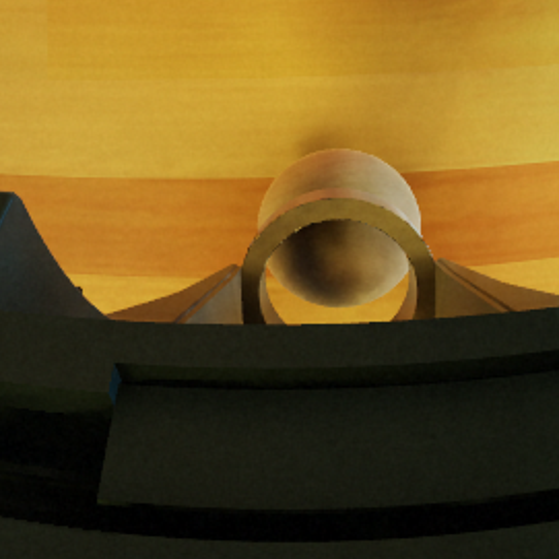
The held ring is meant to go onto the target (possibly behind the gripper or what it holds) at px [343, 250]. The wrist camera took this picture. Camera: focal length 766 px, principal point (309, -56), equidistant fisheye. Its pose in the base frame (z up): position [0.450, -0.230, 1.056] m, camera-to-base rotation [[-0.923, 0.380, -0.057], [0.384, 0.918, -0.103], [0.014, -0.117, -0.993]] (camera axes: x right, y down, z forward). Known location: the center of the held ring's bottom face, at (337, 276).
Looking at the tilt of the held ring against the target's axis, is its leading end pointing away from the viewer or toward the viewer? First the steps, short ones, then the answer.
If it were straight, the held ring would be seen about 18° from end-on
It's seen about 14° from end-on
Its tail end leans 18 - 14 = 4° toward the viewer, so its leading end points away from the viewer
Final answer: away

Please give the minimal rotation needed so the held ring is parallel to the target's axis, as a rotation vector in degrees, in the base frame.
[-4, 0, 0]

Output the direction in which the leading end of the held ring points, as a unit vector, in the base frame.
[-0.01, 0.08, -1.00]

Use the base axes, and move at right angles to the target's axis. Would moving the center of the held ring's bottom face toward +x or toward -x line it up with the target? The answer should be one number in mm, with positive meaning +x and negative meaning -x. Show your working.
Move to the right ≈ 2.5 mm, along [-0.98, 0.22, 0.00]
Move away from the viewer ≈ -5.1 mm, along [0.22, 0.98, 0.00]
x: 2.5 × -0.98 + -5.1 × 0.22 = -3.6 mm
Final answer: -3.6

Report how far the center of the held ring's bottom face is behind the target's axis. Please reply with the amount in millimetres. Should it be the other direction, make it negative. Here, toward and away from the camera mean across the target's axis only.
5.1

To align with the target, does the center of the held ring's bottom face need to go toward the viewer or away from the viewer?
toward

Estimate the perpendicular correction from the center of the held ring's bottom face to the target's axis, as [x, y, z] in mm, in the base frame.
[-3.5, -4.4, 0.0]
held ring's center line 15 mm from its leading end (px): (338, 294)
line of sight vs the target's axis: 16 degrees
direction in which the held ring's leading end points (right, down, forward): [0.02, 0.19, 0.98]
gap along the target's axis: 3.2 mm
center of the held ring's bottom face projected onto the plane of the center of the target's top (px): (336, 272)
